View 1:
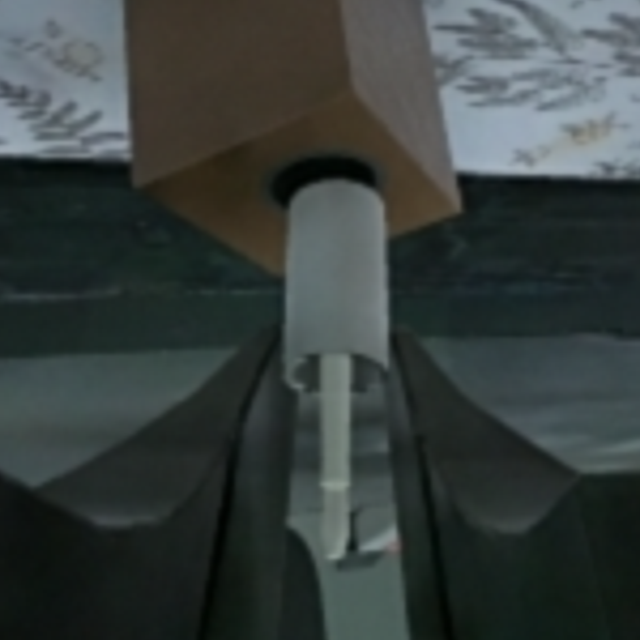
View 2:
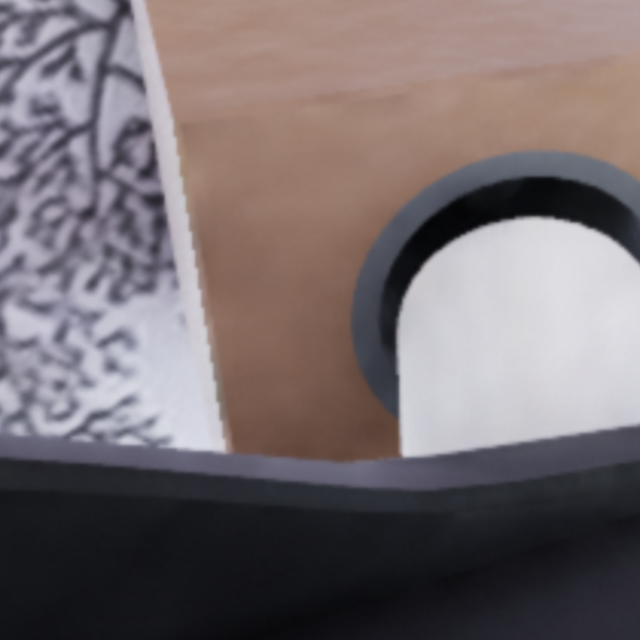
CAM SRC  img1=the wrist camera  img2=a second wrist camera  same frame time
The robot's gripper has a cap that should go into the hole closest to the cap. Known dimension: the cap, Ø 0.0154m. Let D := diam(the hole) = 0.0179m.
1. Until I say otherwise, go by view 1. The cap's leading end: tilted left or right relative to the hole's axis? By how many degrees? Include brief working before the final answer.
Leading end at [336, 207]
50 mm back along its center line: [335, 503]
If it were straight, that would be at [378, 510]
The difference has a component of 41.3 px left
At about 7.08 px/mm, that's 41.3 / 7.08 = 5.8 mm
Its tail end leans asin(5.8 / 50) = 7° that way, so its leading end points right
Answer: 7 deg right

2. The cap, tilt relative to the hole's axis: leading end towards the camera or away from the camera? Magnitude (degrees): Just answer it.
7 deg away

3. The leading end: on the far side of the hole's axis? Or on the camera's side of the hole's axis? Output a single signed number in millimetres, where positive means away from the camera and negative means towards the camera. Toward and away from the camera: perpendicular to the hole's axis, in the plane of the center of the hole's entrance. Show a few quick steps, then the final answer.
View 1: leading end at [336, 207], hole at [323, 185]
View 2: leading end at [529, 323], hole at [524, 309]
Let g be the gap along the axis, d the offset away from view 1's camera, and s the offset to the right in view 1
s ≈ 1.7 mm
In view 1 it looks 3.7 mm out along the axis: 0.86 g + 0.52 d = 3.7
In view 2 it looks -0.1 mm across the axis (right is positive): 0.74 d + 0.67 s = -0.1
Solving: g = 5.3 mm, d = -1.7 mm
Answer: -1.7
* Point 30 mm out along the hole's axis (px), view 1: [345, 353]
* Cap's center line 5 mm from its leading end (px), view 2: [535, 373]
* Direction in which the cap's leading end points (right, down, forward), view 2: [-0.13, -0.64, 0.76]
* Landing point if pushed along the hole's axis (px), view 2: [510, 279]
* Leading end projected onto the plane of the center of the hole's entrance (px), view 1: [333, 179]

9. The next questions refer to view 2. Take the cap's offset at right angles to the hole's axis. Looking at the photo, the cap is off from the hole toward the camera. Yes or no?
Yes

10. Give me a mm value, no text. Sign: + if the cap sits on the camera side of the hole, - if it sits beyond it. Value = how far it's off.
2.3
